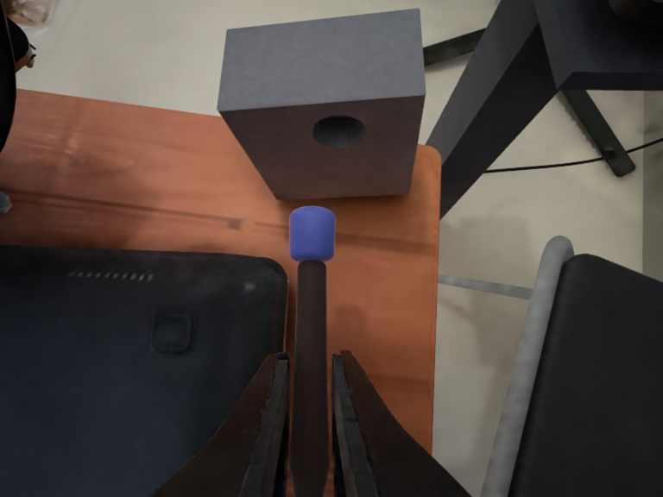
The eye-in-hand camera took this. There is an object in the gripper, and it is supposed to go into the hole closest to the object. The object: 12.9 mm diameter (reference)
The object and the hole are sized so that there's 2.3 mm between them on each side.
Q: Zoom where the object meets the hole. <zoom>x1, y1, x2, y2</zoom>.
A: <zoom>120, 0, 510, 390</zoom>
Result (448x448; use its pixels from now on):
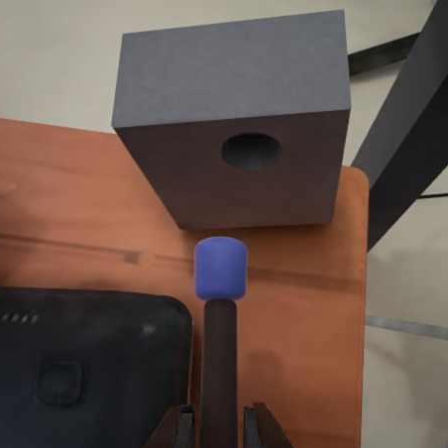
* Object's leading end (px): (221, 241)
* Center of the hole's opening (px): (251, 152)
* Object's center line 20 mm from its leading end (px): (220, 322)
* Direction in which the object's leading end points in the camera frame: [0.00, -0.98, 0.18]
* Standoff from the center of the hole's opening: 29 mm
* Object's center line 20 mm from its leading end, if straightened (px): (218, 320)
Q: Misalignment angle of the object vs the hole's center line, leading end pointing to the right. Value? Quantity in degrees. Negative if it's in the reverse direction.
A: -1
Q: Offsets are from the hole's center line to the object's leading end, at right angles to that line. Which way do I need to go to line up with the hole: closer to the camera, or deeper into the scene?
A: Deeper into the scene.
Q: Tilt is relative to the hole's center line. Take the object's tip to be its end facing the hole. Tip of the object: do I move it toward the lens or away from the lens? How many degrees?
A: Away from the lens, 7°
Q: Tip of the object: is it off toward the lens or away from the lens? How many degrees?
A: Toward the lens, 7°
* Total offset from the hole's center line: 9 mm
